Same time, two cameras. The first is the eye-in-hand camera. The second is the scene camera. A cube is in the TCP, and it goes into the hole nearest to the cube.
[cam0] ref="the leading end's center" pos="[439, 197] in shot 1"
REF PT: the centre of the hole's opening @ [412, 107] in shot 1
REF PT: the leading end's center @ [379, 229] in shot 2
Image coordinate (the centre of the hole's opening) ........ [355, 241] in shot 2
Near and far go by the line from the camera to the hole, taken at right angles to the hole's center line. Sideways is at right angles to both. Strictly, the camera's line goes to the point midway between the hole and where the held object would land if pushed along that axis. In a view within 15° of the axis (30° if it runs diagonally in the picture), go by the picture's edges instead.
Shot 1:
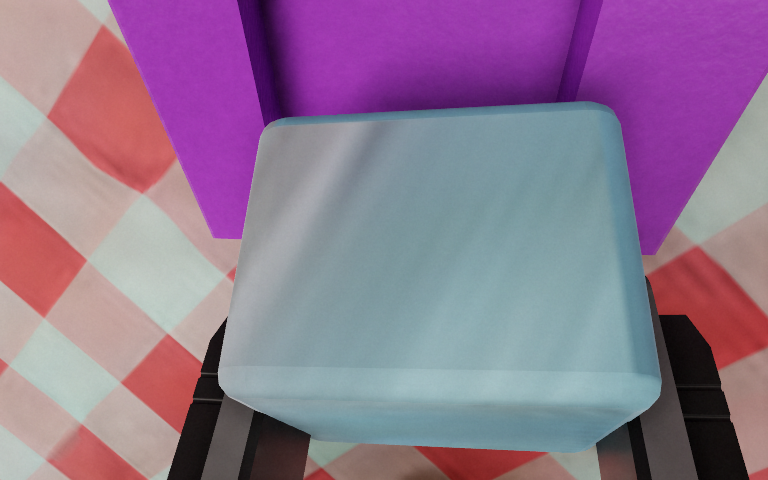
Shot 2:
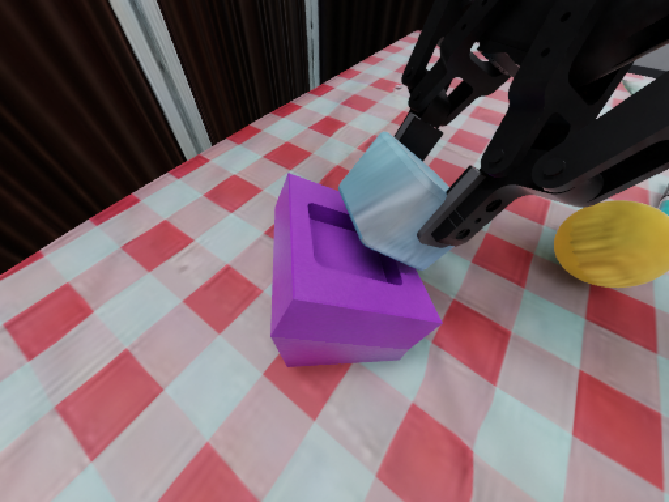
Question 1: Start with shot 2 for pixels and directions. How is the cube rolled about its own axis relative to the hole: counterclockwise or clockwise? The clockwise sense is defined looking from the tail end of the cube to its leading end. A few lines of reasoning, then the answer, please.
Across its leading end, its midline runs from [365, 202] to [397, 263]
Matched to the hole, that would run from [368, 204] to [393, 261]
So it's rolled about 6° counterclockwise
=> counterclockwise
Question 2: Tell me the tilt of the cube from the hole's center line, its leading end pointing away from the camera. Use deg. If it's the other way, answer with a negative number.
-7
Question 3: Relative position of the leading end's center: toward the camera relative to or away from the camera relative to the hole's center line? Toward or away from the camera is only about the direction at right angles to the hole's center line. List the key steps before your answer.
Shot 2: leading end at [379, 229], hole at [355, 241]
Shot 1: leading end at [439, 197], hole at [412, 107]
Let g be the gap along the axis, d the offset away from shot 2's camera, and s the offset to the right in shot 2
s ≈ 7.4 mm
In shot 2 it looks 13.7 mm out along the axis: 0.86 g + 0.51 d - 0.02 s = 13.7
In shot 1 it looks 5.7 mm across the axis (right is positive): 0.84 d - 0.54 s = 5.7
Solving: g = 9.3 mm, d = 11.5 mm
=> away
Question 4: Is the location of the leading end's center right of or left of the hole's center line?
right
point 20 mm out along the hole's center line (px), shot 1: [407, 195]
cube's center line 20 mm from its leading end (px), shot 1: [438, 303]
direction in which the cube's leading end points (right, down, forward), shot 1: [0.05, -0.90, 0.43]
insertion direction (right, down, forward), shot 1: [0.07, -0.80, 0.60]
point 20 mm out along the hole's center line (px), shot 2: [374, 214]
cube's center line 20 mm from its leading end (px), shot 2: [405, 204]
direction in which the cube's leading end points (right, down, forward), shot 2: [-0.60, 0.64, 0.48]
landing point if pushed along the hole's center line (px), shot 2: [371, 240]
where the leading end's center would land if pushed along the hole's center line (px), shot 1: [440, 161]
